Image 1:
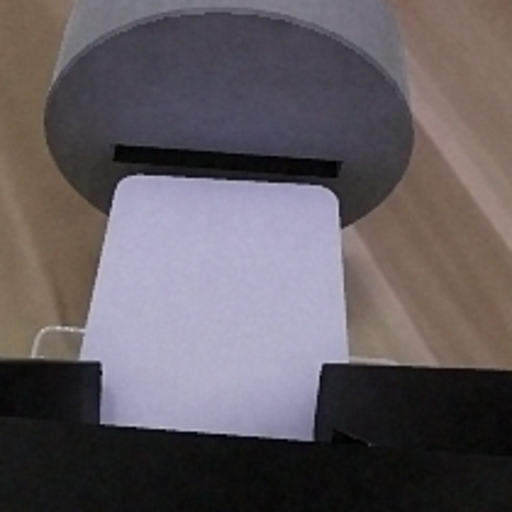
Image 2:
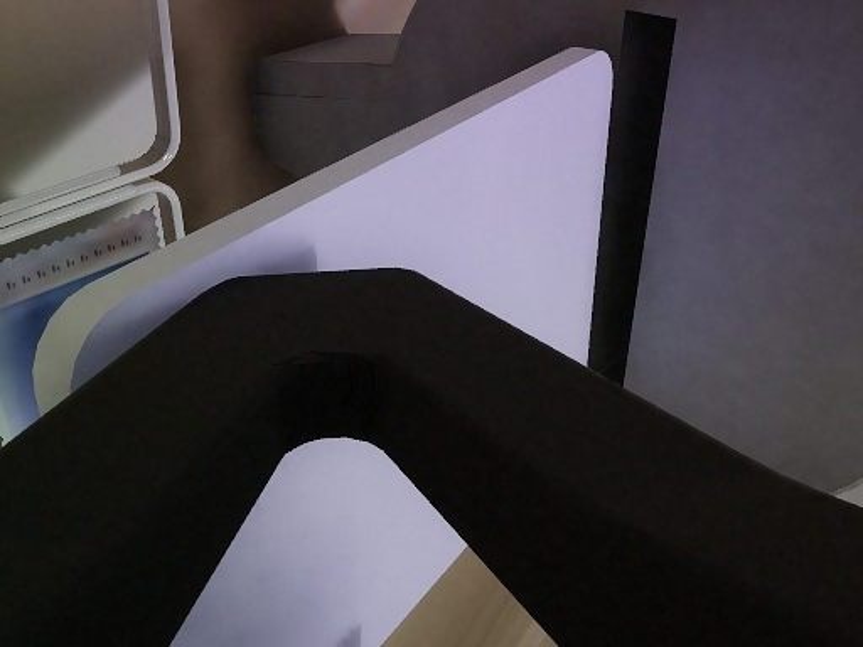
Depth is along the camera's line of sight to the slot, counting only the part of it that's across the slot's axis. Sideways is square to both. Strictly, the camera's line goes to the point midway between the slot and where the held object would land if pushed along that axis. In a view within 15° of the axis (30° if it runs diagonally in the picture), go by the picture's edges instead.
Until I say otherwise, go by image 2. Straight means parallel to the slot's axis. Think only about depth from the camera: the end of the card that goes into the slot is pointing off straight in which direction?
Away from the camera

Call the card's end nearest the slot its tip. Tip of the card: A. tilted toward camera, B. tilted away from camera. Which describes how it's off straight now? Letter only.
B

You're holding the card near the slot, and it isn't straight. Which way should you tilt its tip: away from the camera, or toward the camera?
toward

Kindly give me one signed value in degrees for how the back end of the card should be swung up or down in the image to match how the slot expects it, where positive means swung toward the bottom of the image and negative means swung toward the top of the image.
-5°

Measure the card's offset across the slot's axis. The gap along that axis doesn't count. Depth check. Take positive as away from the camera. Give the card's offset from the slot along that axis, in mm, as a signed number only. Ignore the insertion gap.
+2.1

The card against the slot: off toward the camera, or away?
away

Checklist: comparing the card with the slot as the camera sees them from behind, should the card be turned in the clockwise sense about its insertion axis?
Yes

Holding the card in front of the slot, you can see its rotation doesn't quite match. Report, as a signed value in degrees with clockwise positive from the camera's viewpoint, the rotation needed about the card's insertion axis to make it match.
+2 degrees
